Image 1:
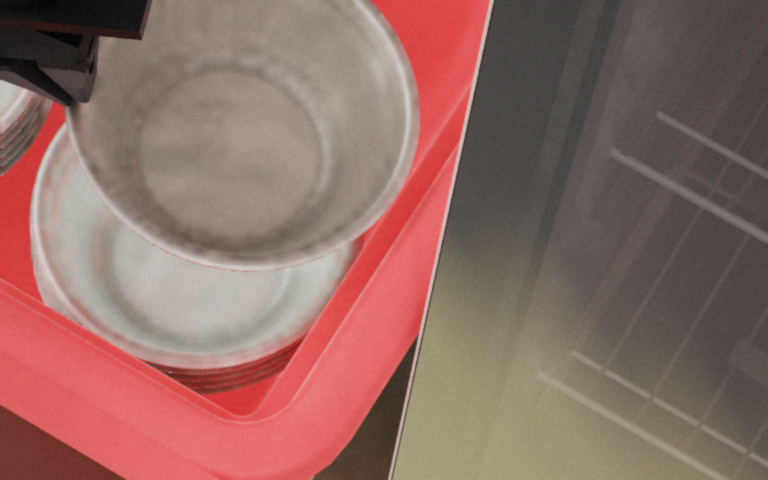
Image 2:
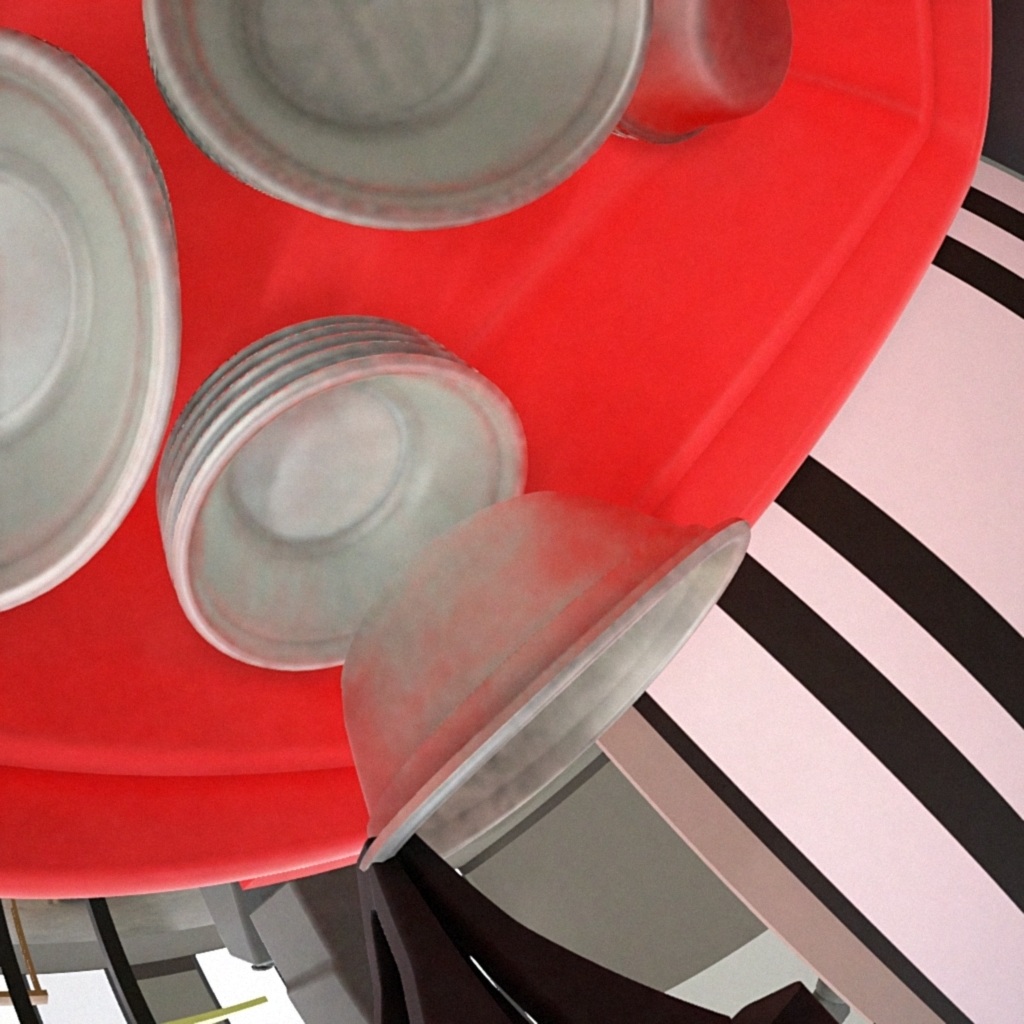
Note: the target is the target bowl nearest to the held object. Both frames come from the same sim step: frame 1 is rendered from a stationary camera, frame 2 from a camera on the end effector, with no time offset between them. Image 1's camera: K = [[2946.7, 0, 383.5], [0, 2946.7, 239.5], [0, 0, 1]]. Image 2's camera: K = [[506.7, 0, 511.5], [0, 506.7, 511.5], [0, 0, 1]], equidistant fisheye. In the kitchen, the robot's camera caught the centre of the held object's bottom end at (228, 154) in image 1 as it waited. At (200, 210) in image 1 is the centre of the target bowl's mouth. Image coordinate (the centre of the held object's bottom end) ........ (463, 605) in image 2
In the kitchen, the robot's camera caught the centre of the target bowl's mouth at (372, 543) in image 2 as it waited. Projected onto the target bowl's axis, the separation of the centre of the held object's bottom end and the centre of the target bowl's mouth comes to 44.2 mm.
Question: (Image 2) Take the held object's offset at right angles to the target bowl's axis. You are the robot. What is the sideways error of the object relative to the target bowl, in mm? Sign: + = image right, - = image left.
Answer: +13.6 mm

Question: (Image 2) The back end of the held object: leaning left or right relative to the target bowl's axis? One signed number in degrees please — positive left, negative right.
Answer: -4

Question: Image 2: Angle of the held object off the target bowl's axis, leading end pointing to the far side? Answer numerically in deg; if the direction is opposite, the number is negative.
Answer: -4

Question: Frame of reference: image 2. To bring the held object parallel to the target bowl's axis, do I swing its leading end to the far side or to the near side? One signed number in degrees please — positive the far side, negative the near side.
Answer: 4

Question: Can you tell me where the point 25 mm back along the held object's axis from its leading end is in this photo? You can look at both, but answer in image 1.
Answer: (235, 131)

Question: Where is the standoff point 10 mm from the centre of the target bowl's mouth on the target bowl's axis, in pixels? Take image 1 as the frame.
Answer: (200, 201)

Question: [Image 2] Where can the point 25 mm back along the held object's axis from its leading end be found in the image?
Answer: (514, 658)

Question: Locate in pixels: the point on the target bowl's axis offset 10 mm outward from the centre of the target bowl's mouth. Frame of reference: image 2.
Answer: (383, 561)

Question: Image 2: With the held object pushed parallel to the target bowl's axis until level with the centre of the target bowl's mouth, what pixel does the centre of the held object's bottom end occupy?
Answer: (401, 523)

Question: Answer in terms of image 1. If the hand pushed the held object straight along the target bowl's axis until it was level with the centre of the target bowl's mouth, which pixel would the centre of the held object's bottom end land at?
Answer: (226, 195)

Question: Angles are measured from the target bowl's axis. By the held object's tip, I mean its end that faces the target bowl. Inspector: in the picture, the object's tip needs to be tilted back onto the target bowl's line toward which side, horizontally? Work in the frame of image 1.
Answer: Right

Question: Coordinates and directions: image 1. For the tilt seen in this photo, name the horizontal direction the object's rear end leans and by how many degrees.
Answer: Right, 6°
